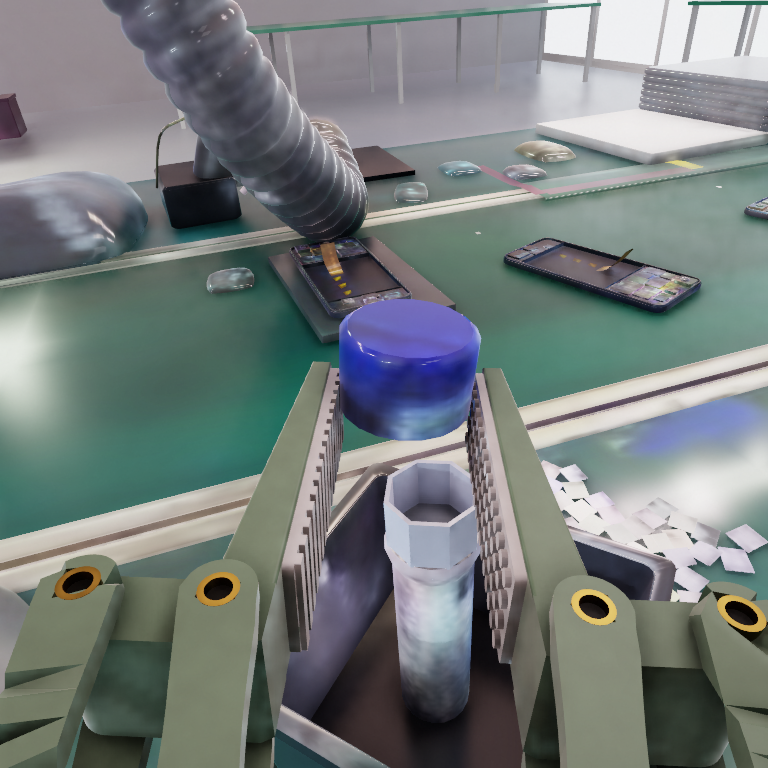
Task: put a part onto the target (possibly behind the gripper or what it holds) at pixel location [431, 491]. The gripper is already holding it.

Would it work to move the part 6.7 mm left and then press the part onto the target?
No. That move goes the wrong way. Tilt the part's rear end 6° left, pivoting on its lower end. Move the part 6.7 mm right. Then slide it straight on.

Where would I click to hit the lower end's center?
(404, 399)

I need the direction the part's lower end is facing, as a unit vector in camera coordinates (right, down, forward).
[-0.05, 0.84, 0.55]

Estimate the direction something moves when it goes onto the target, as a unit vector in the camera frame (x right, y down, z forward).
[0.06, 0.83, 0.55]

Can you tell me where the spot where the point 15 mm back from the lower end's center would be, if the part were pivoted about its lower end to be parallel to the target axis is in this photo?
(402, 350)

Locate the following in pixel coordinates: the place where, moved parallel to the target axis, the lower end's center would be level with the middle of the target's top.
(408, 492)
